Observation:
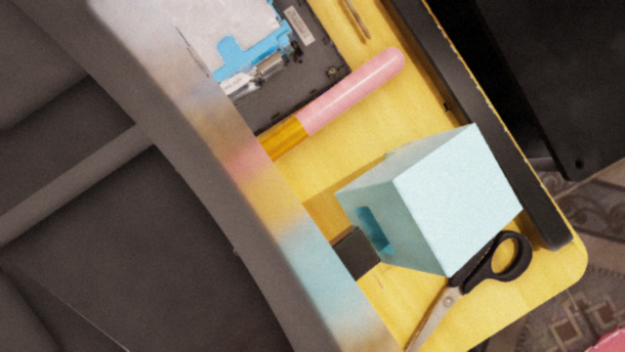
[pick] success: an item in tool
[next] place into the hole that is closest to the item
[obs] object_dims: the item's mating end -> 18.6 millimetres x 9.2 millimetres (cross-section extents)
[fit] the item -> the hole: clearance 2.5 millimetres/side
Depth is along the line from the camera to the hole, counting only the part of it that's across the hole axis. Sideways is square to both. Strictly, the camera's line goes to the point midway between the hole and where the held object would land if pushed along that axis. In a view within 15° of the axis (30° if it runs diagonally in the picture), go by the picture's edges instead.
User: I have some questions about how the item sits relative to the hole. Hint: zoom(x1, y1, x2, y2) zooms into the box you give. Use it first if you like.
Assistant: zoom(330, 200, 430, 300)
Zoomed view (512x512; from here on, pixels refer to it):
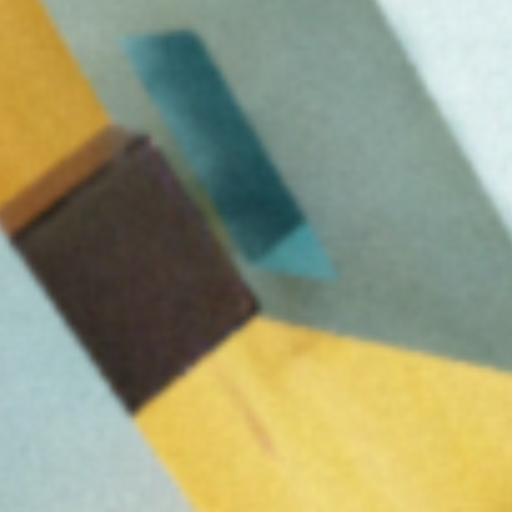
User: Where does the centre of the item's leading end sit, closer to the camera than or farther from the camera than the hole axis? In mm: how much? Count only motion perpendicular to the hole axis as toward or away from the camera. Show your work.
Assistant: Leading end at (189, 212), hole at (223, 154)
Gap along the axis ≈ 3.8 mm
Pushed straight in, it lands at (221, 187)
Its miss has a component of 21.9 px farther from the camera
Scale that way ≈ 4.79 px/mm
Offset = 21.9 / 4.79 = 4.6 mm
Final answer: Farther, 4.6 mm
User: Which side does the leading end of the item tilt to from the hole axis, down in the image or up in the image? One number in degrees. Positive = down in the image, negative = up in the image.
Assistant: 0
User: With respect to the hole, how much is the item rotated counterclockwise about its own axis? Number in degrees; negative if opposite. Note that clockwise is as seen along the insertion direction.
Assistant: -1
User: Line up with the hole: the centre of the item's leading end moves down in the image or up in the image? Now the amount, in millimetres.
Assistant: Up, 2.0 mm
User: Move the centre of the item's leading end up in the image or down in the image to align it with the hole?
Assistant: Up
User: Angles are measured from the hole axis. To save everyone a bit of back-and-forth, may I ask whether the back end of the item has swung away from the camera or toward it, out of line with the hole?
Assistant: Away
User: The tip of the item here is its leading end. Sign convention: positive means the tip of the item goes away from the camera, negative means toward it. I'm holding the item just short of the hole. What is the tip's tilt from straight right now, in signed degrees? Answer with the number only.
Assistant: -11
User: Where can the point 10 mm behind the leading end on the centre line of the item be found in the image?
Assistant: (96, 283)
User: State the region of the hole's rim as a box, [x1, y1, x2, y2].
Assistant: [115, 29, 342, 282]
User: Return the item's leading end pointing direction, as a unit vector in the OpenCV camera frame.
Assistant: [0.81, -0.56, 0.18]
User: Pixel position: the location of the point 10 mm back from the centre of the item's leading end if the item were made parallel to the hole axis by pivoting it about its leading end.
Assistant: (100, 280)
